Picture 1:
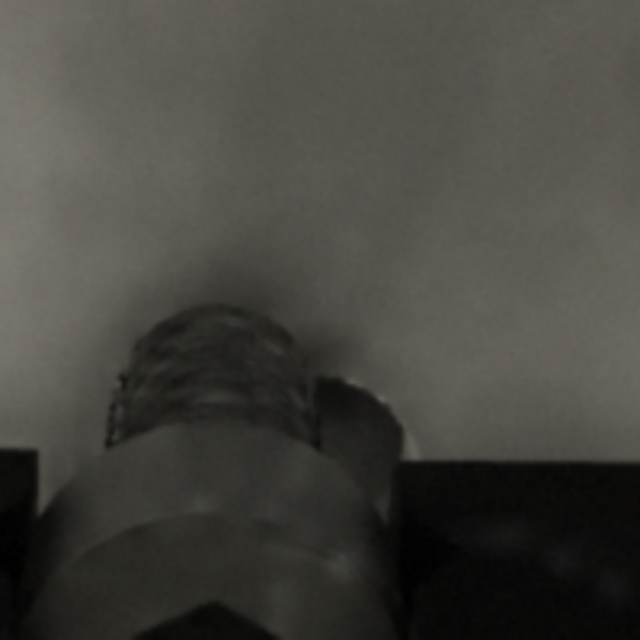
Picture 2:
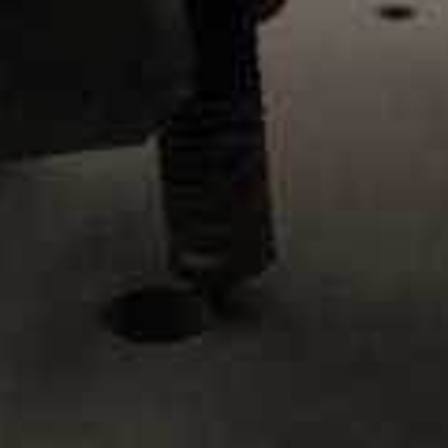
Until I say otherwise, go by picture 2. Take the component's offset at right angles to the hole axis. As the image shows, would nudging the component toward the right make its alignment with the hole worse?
Yes

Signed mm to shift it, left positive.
5.0 mm

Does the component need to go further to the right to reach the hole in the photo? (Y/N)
N

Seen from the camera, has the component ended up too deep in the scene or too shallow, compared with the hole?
Too deep

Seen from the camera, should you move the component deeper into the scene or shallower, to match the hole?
Shallower

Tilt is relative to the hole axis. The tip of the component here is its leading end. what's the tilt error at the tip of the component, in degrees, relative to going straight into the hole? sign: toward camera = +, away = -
+2.1°

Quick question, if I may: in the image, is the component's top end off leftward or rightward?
It is off 5.7° leftward.

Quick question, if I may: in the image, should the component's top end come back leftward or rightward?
It should come back 5.7° rightward.
